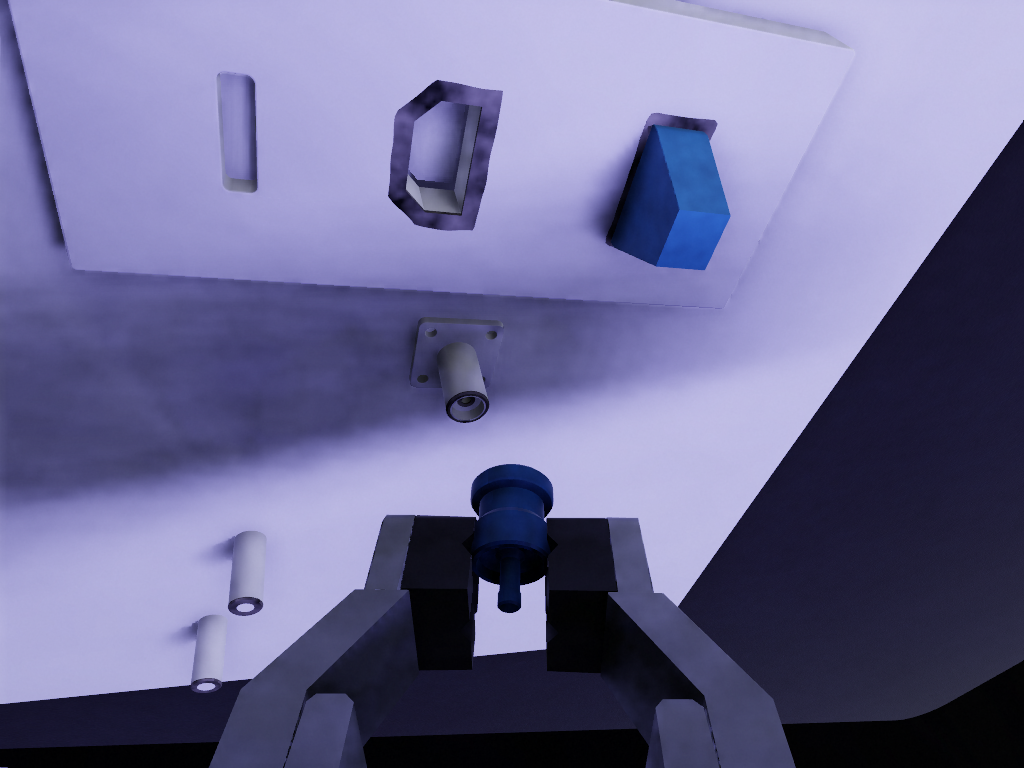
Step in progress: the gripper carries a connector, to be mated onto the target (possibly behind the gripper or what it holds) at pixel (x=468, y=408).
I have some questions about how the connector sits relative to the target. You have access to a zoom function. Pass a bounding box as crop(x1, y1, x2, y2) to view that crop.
crop(370, 330, 700, 660)
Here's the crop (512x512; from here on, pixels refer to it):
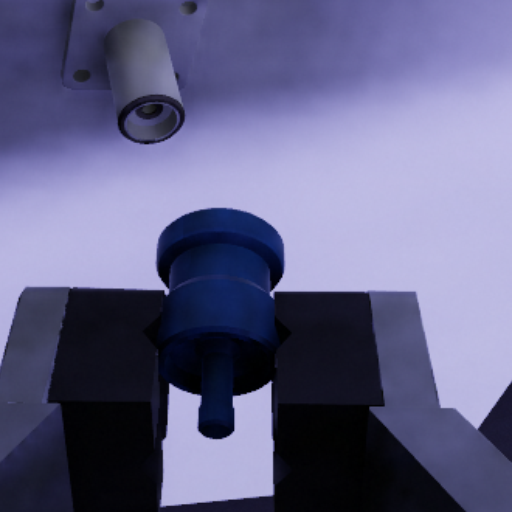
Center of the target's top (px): (152, 122)
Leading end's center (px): (220, 246)
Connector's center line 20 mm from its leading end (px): (216, 414)
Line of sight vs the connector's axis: 52°
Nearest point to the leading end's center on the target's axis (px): (183, 261)
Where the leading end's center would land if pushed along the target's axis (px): (184, 107)
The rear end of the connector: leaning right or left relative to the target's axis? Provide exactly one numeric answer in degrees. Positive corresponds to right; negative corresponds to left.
-13
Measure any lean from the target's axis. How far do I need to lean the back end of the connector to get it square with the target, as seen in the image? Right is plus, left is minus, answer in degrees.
13°
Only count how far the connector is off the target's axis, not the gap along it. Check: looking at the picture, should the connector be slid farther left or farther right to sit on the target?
Farther left
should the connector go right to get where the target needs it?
no
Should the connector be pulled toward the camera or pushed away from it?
pushed
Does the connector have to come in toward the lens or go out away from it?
out
